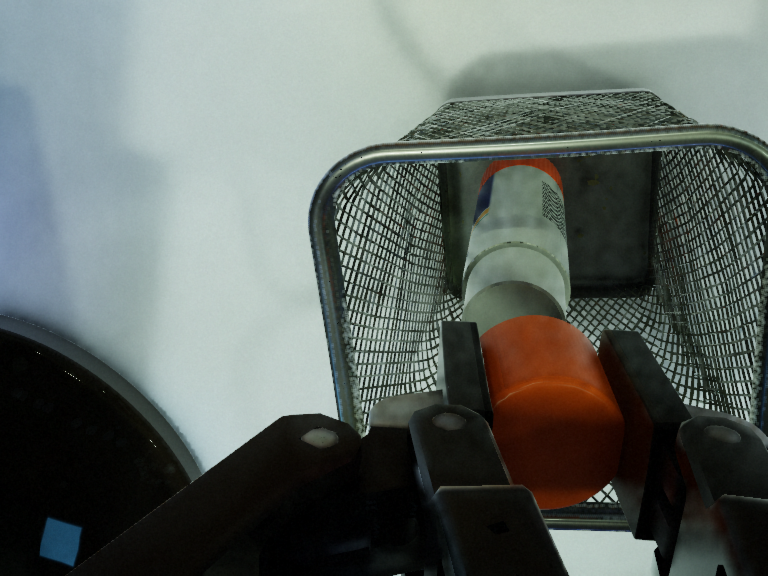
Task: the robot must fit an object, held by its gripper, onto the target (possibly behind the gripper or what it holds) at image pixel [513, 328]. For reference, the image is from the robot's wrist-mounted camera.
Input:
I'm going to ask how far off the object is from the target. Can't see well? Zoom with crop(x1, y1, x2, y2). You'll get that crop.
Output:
crop(340, 210, 670, 540)
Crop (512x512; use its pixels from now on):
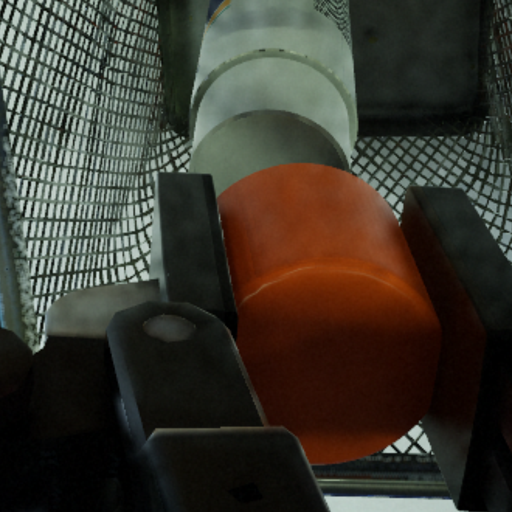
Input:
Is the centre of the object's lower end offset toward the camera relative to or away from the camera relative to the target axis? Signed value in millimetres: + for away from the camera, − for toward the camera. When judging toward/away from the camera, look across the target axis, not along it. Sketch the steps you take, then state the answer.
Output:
Leading end at (295, 259), target at (268, 183)
Gap along the axis ≈ 26.3 mm
Pushed straight on, it lands at (297, 165)
Its miss has a component of 18.6 px toward the camera
Scale that way ≈ 6.05 px/mm
Offset = 18.6 / 6.05 = 3.1 mm
So: -3.1
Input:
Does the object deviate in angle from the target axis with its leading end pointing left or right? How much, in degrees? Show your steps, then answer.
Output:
Leading end at (295, 259)
20 mm back along its center line: (318, 344)
If it were straight, that would be at (294, 349)
The difference has a component of 23.8 px right
At about 8.87 px/mm, that's 23.8 / 8.87 = 2.7 mm
Its rear end leans asin(2.7 / 20) = 8° that way, so its leading end points left
So: 8° left
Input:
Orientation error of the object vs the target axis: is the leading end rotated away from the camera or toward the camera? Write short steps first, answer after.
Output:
Leading end at (295, 259)
20 mm back along its center line: (318, 344)
If it were straight, that would be at (294, 349)
The difference has a component of 6.0 px toward the camera
At about 7.25 px/mm, that's 6.0 / 7.25 = 0.8 mm
Its rear end leans asin(0.8 / 20) = 2° that way, so its leading end points away from the camera
So: away
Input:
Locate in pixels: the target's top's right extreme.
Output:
(352, 186)
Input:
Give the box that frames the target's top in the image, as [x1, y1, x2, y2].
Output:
[188, 110, 350, 252]
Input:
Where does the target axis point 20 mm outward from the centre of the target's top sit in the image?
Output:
(264, 253)
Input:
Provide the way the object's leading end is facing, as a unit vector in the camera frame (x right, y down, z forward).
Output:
[0.03, -0.39, 0.92]
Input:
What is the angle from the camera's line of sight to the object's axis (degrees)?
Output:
30
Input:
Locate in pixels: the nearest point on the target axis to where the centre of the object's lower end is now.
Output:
(263, 278)
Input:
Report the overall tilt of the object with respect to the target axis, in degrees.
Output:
8
